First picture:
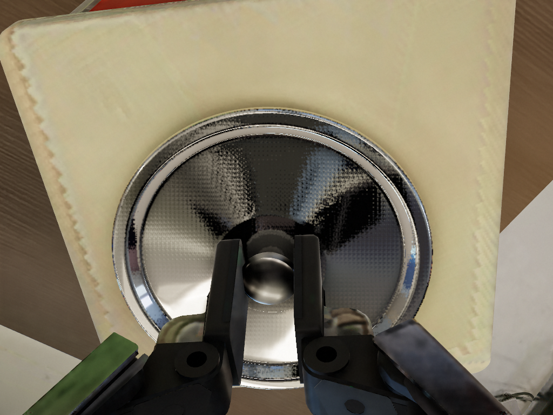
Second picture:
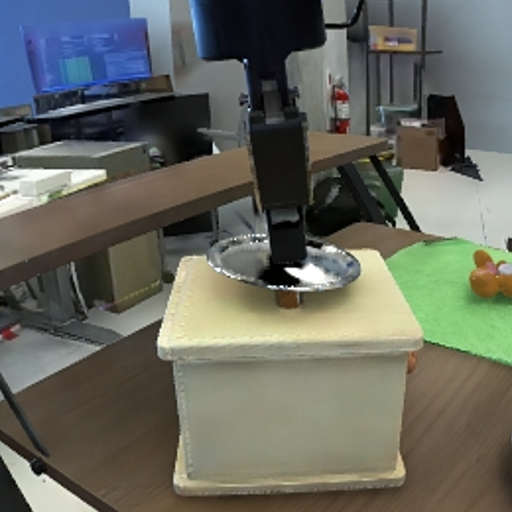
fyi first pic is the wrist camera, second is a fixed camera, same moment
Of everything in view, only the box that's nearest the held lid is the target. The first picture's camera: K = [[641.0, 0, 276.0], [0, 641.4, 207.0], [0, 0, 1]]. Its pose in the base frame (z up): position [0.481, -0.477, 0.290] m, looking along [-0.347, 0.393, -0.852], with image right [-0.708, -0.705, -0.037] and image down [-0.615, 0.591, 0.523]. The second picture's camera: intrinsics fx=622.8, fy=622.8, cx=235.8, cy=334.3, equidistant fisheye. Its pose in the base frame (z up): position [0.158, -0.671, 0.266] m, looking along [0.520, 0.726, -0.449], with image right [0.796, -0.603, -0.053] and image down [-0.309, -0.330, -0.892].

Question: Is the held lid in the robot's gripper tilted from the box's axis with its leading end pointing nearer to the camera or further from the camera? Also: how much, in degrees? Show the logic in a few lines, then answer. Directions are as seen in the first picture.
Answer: Leading end at [271, 258]
10 mm back along its center line: [269, 275]
If it were straight, that would be at [269, 278]
The difference has a component of 2.9 px nearer to the camera
At about 2.65 px/mm, that's 2.9 / 2.65 = 1.1 mm
Its tail end leans asin(1.1 / 10) = 6° that way, so its leading end points further from the camera
=> further, 6°

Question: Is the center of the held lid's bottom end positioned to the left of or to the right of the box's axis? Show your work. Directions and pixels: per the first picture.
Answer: Leading end at [271, 258], box at [276, 227]
Gap along the axis ≈ 17.4 mm
Pushed straight on, it lands at [273, 228]
Its miss has a component of 2.5 px to the left
Scale that way ≈ 2.97 px/mm
Offset = 2.5 / 2.97 = 0.8 mm
=> left

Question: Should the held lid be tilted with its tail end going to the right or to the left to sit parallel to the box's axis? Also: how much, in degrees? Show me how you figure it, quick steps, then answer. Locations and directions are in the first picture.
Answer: Leading end at [271, 258]
10 mm back along its center line: [269, 275]
If it were straight, that would be at [269, 278]
The difference has a component of 0.5 px to the left
At about 3.34 px/mm, that's 0.5 / 3.34 = 0.1 mm
Its tail end leans asin(0.1 / 10) = 1° that way, so its leading end points to the right
=> right, 1°

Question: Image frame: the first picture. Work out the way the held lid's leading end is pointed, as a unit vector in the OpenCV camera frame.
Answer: [0.05, -0.42, 0.90]

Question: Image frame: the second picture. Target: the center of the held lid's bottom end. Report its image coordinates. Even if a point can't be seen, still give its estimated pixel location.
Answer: [284, 263]

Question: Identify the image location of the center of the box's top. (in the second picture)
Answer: [285, 288]

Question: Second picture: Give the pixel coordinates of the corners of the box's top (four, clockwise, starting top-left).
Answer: [181, 255], [377, 248], [427, 336], [154, 346]

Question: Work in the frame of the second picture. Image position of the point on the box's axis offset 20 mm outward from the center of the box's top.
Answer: [284, 260]

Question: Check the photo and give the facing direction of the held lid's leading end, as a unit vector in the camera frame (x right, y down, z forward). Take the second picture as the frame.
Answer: [-0.06, 0.89, 0.46]

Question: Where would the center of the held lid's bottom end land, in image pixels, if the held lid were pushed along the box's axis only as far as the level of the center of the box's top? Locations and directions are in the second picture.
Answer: [284, 288]
